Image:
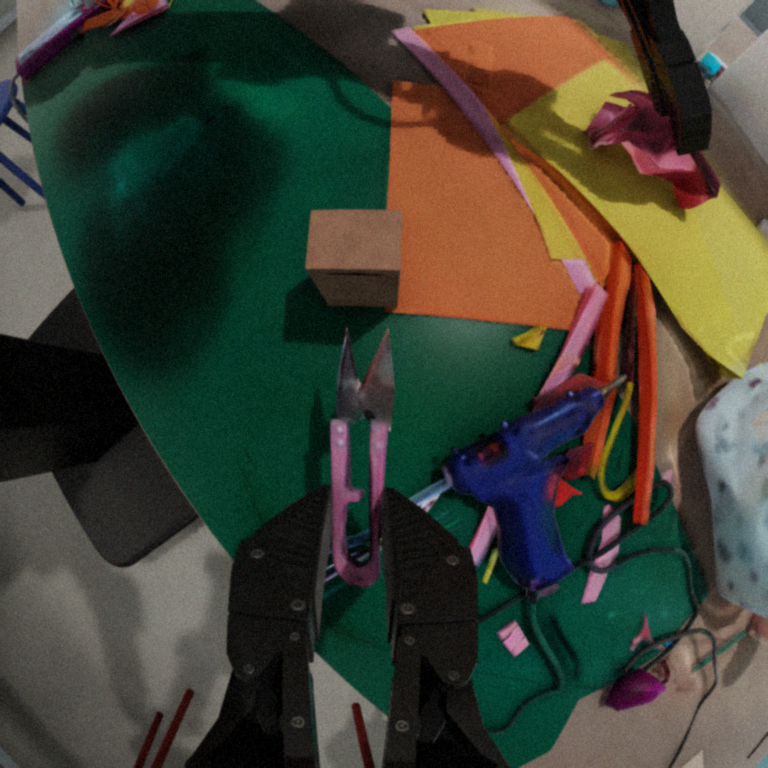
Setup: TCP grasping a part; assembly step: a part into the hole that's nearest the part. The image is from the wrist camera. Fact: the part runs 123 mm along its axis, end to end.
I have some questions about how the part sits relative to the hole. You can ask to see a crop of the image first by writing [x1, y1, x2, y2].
[180, 250, 570, 640]
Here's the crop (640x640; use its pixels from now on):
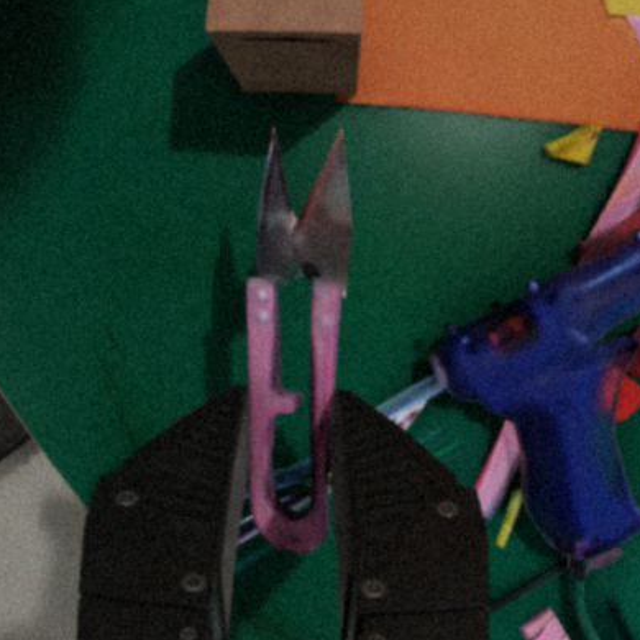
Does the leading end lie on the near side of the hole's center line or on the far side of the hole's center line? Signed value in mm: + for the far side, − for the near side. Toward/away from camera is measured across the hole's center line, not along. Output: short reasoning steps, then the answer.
Leading end at (307, 126), hole at (288, 39)
Gap along the axis ≈ 25.9 mm
Pushed straight in, it lands at (311, 38)
Its miss has a component of 1.8 px to the near side
Scale that way ≈ 1.11 px/mm
Offset = 1.8 / 1.11 = 1.6 mm
Answer: -1.6
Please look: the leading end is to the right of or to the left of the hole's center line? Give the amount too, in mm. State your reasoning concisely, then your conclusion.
Leading end at (307, 126), hole at (288, 39)
Gap along the axis ≈ 25.9 mm
Pushed straight in, it lands at (311, 38)
Its miss has a component of 23.0 px right
Scale that way ≈ 3.48 px/mm
Offset = 23.0 / 3.48 = 6.6 mm
Answer: right, 6.6 mm
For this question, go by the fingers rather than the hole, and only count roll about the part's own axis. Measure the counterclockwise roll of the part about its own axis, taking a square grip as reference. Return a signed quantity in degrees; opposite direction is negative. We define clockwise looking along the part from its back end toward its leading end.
15
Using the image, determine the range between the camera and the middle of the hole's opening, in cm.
18.7 cm
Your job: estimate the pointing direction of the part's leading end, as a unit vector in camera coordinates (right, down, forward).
[0.03, -1.00, 0.05]
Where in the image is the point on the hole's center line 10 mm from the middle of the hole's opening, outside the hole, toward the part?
(286, 72)
